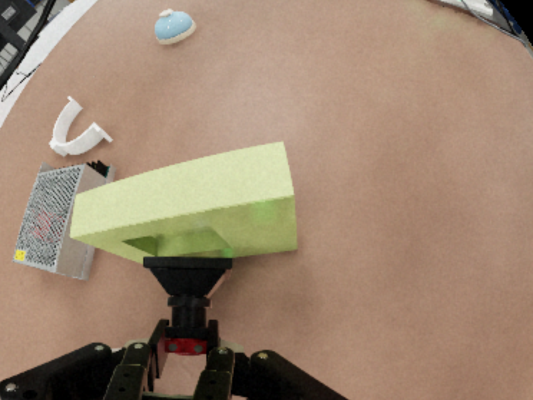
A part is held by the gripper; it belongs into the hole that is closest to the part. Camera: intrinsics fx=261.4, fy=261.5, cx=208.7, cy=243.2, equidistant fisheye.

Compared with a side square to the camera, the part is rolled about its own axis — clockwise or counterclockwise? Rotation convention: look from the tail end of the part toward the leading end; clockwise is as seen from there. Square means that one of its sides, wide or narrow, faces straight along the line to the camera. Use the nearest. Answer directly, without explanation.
Counterclockwise

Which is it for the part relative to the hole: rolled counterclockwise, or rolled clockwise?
Clockwise

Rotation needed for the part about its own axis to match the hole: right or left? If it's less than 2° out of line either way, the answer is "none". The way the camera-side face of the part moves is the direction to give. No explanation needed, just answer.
Left

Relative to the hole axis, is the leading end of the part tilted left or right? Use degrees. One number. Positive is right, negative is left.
3

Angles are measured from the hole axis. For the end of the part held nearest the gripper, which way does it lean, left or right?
left

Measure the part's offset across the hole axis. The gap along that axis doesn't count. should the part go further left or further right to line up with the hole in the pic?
further left

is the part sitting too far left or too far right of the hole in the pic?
too far right

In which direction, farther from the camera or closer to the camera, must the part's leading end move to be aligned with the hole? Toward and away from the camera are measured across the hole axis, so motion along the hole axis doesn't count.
Closer
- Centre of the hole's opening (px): (178,244)
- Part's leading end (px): (190,263)
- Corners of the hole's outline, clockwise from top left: (119,240), (210,225), (232,247), (157,257)
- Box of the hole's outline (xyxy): [119, 225, 232, 257]
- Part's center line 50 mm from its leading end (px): (187,343)
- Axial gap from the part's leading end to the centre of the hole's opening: 10.1 mm
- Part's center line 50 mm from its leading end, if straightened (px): (192,343)
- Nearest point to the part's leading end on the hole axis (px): (178,260)
